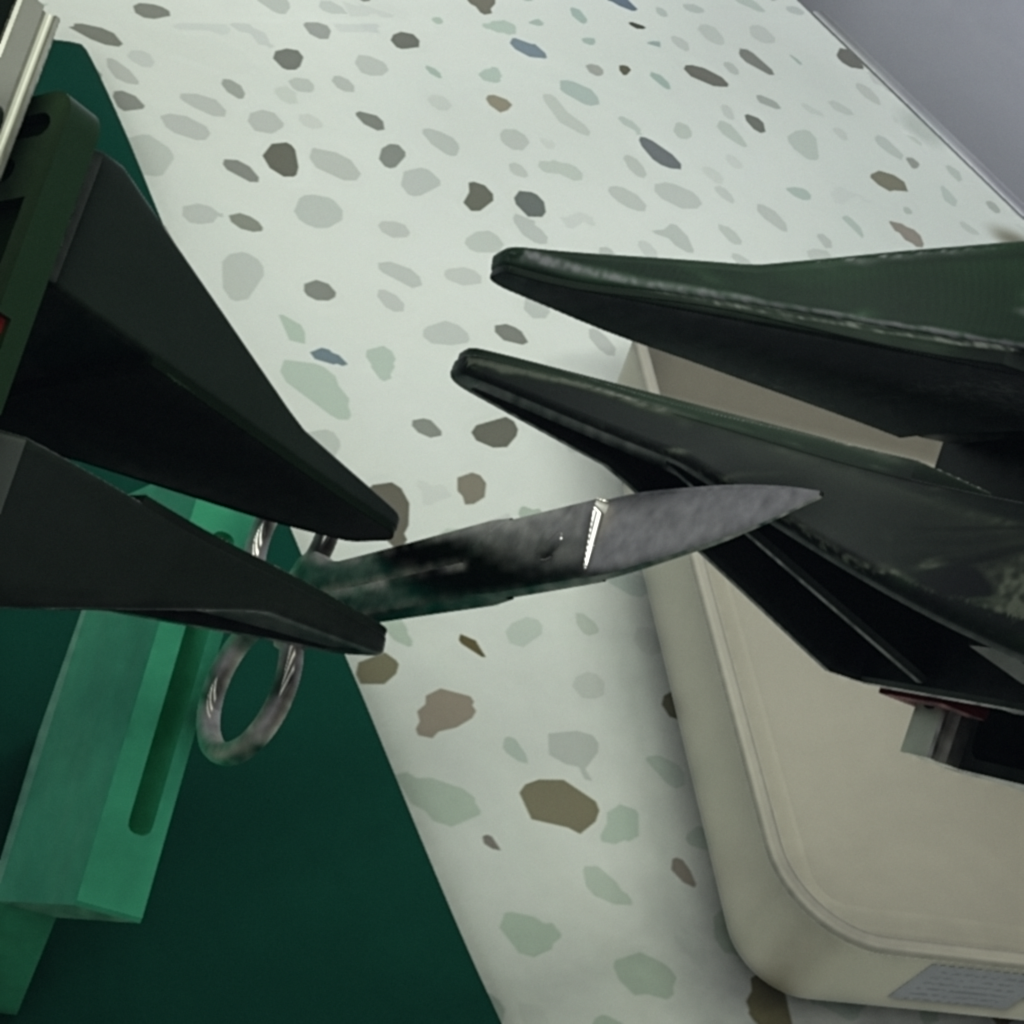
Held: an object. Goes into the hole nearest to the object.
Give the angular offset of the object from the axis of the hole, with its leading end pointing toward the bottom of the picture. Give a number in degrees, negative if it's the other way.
-1

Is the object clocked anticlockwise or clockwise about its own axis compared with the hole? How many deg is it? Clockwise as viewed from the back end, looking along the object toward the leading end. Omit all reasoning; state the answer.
clockwise, 1 degree

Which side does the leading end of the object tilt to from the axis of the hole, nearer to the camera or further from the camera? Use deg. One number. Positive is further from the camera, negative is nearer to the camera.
-3

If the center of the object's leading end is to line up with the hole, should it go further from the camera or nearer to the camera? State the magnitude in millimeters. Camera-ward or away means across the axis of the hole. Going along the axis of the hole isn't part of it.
nearer, 8.9 mm

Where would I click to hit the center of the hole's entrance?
x=182, y=679

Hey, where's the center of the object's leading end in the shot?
x=230, y=618

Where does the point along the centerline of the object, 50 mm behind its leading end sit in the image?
x=388, y=584

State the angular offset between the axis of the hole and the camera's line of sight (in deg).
24 degrees

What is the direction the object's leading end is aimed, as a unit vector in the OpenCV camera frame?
[-0.61, 0.15, 0.78]

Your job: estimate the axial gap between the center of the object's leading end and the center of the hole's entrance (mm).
5.3 mm

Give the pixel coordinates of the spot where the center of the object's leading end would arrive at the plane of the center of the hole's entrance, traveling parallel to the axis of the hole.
x=217, y=621
